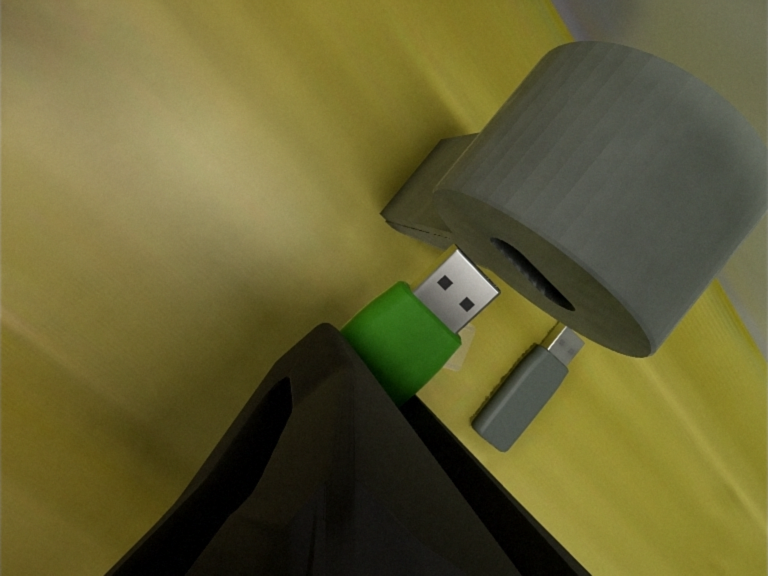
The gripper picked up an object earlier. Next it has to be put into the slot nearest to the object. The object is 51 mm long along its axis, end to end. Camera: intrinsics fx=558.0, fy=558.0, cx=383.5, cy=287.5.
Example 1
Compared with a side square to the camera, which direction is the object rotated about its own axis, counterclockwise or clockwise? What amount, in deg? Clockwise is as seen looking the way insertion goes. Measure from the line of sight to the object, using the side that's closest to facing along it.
18 degrees clockwise
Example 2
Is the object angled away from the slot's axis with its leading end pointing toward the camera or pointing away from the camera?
Toward
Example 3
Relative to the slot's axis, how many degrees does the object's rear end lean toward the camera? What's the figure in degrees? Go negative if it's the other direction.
-11
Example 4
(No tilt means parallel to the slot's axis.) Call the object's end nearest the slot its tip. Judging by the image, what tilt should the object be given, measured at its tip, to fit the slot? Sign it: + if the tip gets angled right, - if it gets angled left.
-8°
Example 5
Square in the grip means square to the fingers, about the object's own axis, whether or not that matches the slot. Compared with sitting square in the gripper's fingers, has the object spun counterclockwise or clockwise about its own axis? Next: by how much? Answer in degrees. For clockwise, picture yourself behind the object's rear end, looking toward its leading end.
9 degrees counterclockwise
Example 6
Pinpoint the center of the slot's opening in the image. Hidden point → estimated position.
[532, 275]
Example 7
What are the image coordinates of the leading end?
[478, 267]
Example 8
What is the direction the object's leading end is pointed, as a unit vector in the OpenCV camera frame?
[0.71, -0.68, -0.17]
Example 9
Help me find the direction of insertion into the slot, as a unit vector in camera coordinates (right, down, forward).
[0.64, -0.77, 0.03]
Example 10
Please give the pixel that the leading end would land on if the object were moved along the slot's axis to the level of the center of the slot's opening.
[495, 245]
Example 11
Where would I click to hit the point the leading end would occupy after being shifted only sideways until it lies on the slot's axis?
[515, 296]
